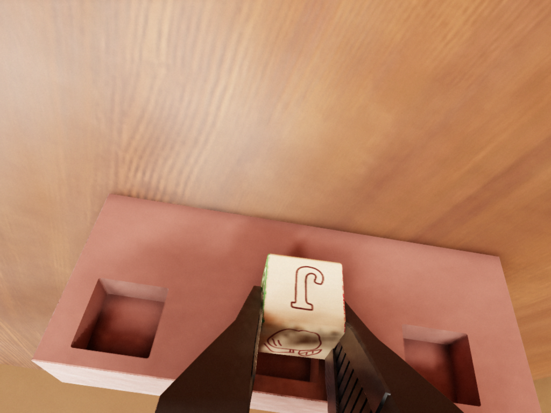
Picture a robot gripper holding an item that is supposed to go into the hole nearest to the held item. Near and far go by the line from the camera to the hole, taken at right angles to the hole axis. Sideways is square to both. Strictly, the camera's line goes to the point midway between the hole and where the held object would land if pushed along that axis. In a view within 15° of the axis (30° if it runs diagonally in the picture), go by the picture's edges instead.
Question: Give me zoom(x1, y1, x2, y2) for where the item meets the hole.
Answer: zoom(200, 190, 410, 400)
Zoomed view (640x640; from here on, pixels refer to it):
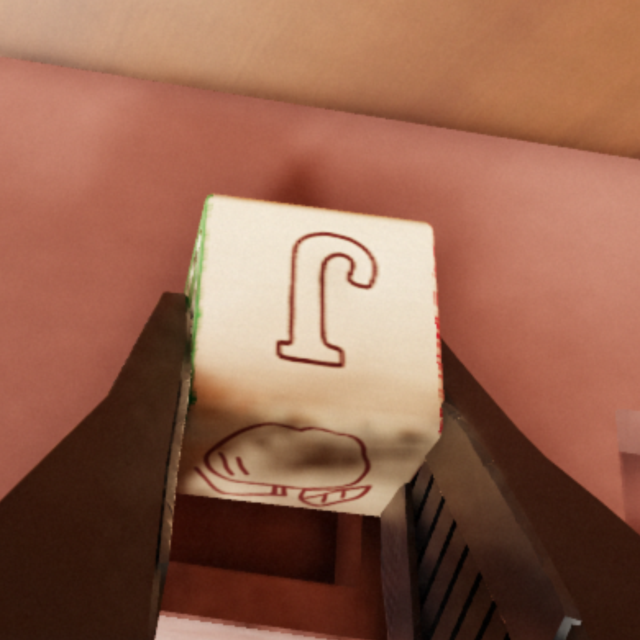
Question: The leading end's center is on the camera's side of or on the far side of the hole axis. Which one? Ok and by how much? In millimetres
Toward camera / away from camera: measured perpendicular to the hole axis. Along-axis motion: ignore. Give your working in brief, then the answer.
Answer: Leading end at (278, 403), hole at (255, 457)
Gap along the axis ≈ 3.8 mm
Pushed straight in, it lands at (274, 412)
Its miss has a component of 48.4 px away from the camera
Scale that way ≈ 6.83 px/mm
Offset = 48.4 / 6.83 = 7.1 mm
So: far side, 7.1 mm
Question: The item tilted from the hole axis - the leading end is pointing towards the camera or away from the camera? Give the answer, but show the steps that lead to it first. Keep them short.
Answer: If it were straight, the item would be seen about 22° from end-on
It's seen about 26° from end-on
Its back end leans 26 - 22 = 4° away from the camera, so its leading end points towards the camera
So: towards
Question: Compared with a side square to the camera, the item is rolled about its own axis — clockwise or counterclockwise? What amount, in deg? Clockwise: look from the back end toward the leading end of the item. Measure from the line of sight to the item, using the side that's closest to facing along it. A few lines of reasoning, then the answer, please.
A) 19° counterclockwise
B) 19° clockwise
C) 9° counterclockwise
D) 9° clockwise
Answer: Across its leading end, its midline runs from (172, 390) to (383, 416)
Square to the camera, that would run from (181, 358) to (378, 449)
So it's rolled about 19° counterclockwise
So: A
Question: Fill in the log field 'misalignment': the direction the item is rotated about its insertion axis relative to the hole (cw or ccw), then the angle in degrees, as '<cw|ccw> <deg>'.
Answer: ccw 2
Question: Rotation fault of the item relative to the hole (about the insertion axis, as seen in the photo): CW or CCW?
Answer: CCW
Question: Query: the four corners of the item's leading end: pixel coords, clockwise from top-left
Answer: (181, 297), (380, 322), (385, 521), (162, 495)
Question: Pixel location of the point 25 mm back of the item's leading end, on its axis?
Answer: (313, 320)
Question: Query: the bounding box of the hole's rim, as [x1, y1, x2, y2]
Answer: [128, 338, 367, 588]
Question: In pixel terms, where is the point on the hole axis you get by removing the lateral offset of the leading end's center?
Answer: (259, 448)
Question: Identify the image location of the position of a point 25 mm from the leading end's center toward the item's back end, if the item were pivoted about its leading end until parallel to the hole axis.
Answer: (311, 335)
